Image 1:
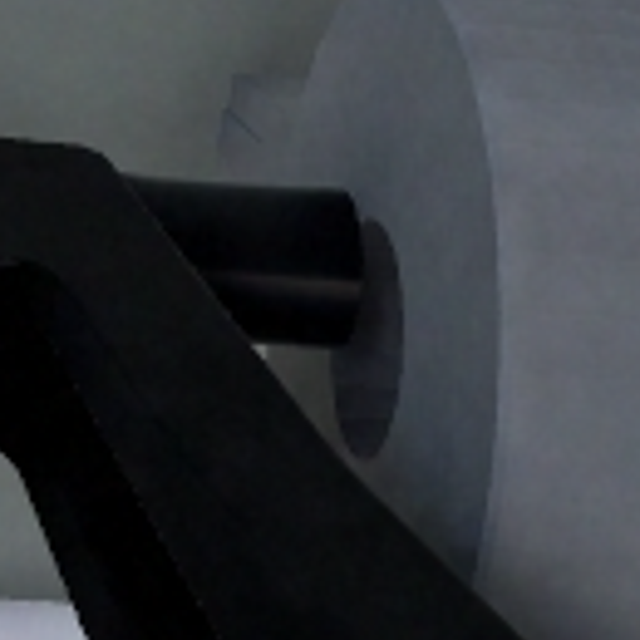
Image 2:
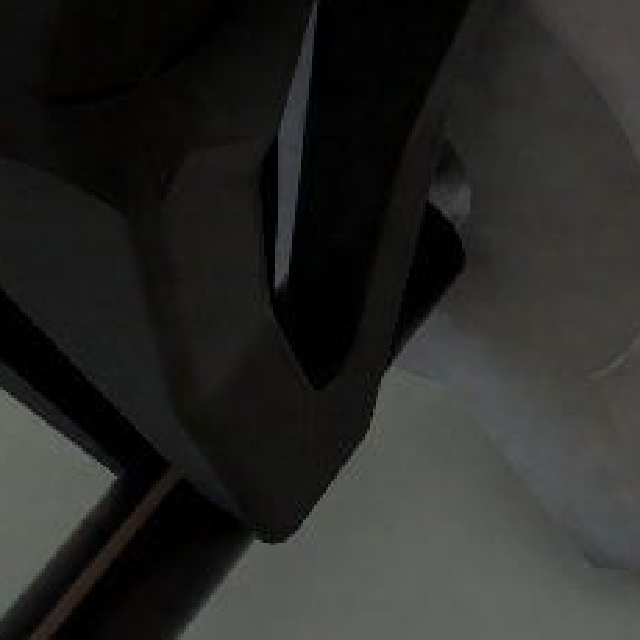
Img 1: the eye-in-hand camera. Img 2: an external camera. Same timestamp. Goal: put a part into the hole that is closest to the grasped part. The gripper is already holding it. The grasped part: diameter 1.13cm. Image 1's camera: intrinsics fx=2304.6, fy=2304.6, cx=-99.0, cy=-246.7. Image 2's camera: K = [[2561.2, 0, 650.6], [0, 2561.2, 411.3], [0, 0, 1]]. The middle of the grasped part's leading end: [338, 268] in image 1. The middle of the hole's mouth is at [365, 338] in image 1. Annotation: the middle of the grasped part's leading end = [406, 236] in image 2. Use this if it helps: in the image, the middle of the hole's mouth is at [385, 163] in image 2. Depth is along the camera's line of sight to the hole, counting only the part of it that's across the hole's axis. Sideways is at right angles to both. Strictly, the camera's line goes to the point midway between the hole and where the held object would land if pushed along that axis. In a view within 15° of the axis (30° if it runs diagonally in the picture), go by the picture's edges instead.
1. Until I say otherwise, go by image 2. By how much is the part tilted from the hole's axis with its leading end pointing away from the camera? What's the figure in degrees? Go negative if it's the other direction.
0.9
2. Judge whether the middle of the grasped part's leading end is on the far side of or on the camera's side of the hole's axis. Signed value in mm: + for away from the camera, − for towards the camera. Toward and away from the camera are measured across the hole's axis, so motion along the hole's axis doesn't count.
6
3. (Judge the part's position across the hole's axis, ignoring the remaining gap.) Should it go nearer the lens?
Yes
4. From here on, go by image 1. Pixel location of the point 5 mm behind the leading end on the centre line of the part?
[269, 263]
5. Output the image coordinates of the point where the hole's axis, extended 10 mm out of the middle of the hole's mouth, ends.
[222, 327]
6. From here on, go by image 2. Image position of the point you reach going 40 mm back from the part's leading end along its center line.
[145, 561]
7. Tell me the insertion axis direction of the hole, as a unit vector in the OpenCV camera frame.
[0.44, -0.67, 0.60]
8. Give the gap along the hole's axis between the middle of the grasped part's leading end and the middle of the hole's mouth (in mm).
0 mm
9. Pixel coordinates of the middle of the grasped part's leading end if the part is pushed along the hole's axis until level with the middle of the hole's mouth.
[407, 234]
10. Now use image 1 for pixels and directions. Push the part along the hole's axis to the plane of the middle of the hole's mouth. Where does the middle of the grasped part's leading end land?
[341, 268]
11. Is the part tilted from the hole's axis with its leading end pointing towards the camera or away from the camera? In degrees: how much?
Away, 0.3 degrees
